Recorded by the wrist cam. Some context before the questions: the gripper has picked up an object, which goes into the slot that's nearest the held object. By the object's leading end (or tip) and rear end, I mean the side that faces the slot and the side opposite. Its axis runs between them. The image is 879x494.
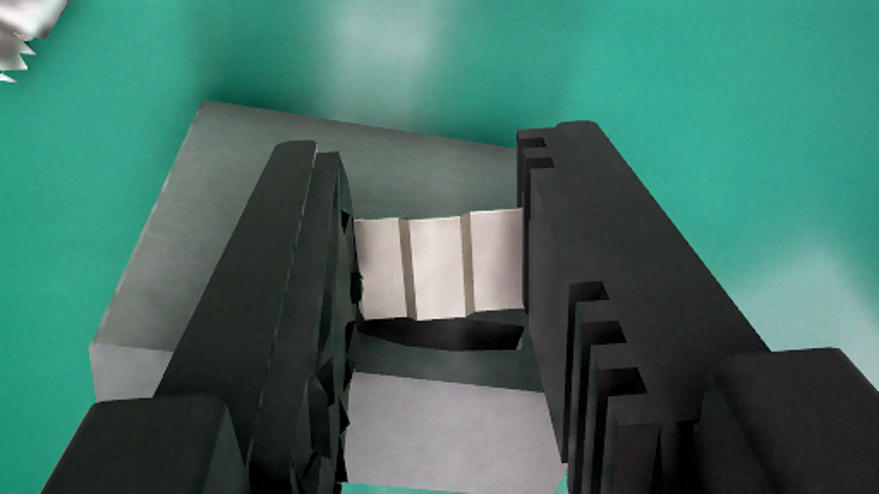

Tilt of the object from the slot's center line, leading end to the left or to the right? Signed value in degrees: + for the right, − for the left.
17
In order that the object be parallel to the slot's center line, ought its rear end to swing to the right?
yes
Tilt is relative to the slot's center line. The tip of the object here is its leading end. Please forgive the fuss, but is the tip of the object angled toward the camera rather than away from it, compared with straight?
Yes
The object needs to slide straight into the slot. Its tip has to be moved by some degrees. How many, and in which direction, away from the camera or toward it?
13 degrees, away from the camera.
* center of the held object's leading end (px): (448, 310)
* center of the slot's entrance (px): (435, 331)
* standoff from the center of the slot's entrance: 3 mm
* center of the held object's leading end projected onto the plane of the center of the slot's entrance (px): (441, 335)
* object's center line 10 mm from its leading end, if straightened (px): (471, 230)
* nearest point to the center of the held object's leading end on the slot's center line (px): (442, 307)
